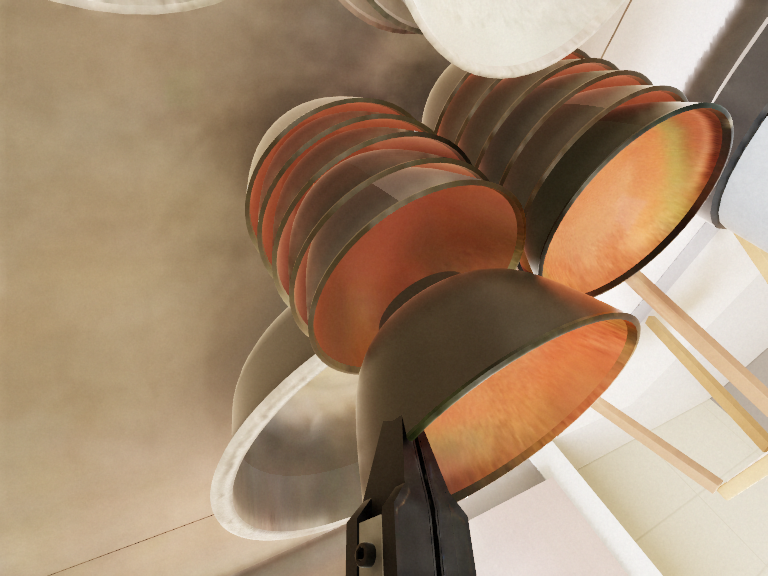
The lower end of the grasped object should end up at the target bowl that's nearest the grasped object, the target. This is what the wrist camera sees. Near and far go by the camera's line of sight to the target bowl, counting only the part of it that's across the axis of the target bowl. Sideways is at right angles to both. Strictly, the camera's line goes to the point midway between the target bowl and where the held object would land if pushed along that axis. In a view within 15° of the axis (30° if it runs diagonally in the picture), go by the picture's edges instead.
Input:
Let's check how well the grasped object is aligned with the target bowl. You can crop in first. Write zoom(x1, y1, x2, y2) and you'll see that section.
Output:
zoom(200, 30, 650, 480)
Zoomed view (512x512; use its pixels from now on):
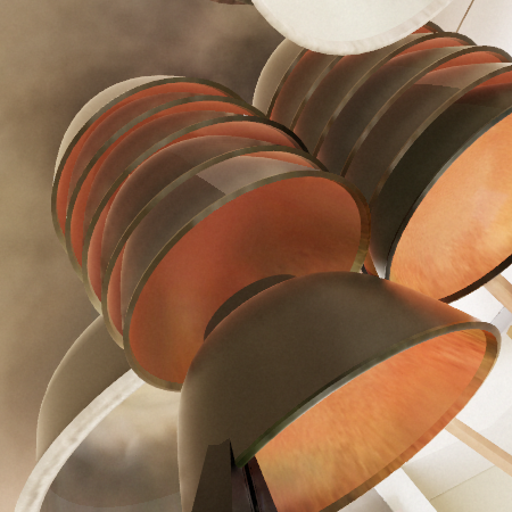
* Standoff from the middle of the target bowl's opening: 13 mm
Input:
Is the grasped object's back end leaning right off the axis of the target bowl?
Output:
No
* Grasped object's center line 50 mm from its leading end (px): [327, 418]
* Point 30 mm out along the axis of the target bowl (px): [295, 345]
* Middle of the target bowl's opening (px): [256, 297]
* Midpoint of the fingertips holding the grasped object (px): [226, 416]
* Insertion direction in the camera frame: [-0.47, -0.64, 0.61]
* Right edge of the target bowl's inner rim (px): [364, 212]
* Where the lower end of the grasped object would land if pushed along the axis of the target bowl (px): [242, 299]
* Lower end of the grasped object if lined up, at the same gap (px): [272, 317]
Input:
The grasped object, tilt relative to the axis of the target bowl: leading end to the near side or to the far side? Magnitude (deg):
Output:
0°
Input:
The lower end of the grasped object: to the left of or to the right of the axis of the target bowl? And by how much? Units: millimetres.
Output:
Left, 5 mm
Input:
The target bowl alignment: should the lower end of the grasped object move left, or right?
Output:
Right
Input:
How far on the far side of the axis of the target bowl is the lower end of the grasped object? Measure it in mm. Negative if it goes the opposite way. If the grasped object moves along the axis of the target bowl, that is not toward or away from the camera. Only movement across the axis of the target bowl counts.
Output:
-6
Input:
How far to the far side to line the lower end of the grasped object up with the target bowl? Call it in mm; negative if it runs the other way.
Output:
6
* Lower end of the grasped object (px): [257, 319]
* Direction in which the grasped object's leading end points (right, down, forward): [-0.44, -0.66, 0.61]
